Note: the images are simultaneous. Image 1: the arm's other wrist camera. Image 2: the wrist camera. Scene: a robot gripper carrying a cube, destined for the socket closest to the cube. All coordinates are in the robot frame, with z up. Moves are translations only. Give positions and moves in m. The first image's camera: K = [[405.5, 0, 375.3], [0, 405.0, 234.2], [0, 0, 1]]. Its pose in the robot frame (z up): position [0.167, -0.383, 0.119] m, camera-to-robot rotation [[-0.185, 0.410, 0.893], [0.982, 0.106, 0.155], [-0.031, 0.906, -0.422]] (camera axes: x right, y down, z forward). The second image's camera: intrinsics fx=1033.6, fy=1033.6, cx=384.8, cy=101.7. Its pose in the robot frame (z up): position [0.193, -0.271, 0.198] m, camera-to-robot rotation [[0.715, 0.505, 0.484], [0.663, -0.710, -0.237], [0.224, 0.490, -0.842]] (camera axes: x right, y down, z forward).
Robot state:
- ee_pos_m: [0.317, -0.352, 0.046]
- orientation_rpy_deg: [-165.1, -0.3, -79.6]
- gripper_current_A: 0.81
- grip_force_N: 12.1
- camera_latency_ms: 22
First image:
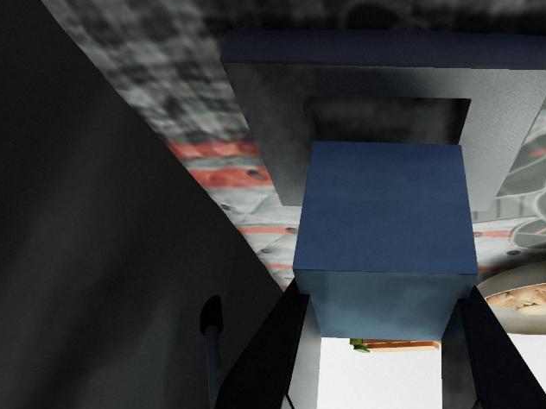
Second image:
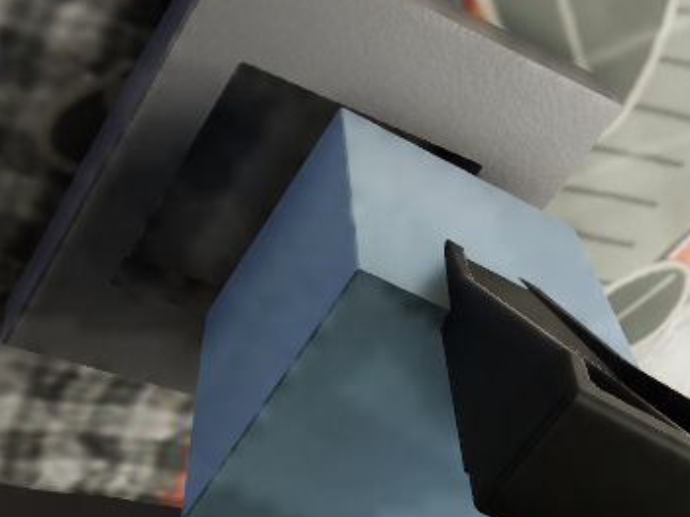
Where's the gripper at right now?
[0.317, -0.352, 0.046]
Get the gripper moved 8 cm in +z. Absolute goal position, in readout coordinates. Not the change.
[0.317, -0.352, 0.126]
